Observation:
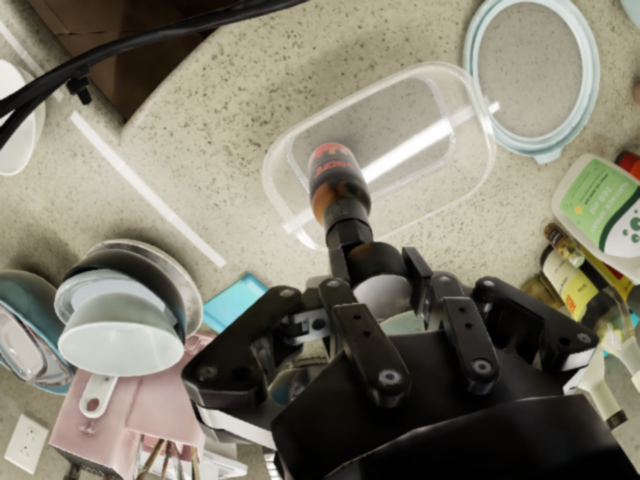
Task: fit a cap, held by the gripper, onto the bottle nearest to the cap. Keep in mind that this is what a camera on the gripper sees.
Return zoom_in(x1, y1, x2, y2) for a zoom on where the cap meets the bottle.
zoom_in(300, 160, 460, 320)
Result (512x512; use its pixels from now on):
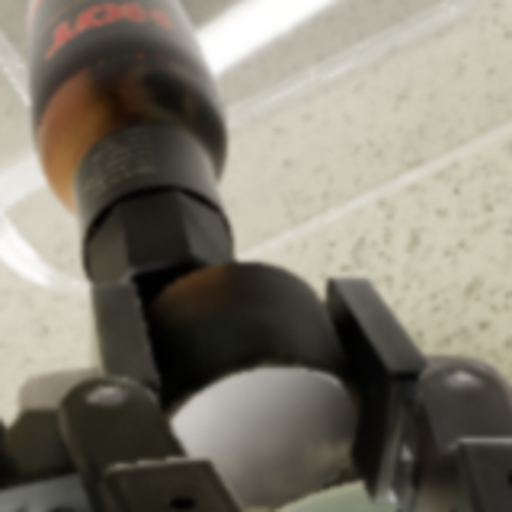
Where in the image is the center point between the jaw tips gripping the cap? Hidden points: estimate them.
(227, 333)
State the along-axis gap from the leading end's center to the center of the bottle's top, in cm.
0.94 cm
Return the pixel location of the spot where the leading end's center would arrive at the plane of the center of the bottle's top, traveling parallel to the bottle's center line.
(222, 308)
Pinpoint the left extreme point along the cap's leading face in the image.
(134, 365)
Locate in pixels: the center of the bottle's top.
(173, 321)
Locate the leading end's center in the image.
(231, 342)
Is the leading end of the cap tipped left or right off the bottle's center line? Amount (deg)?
Right, 0.3°
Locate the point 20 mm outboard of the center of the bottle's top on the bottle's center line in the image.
(189, 396)
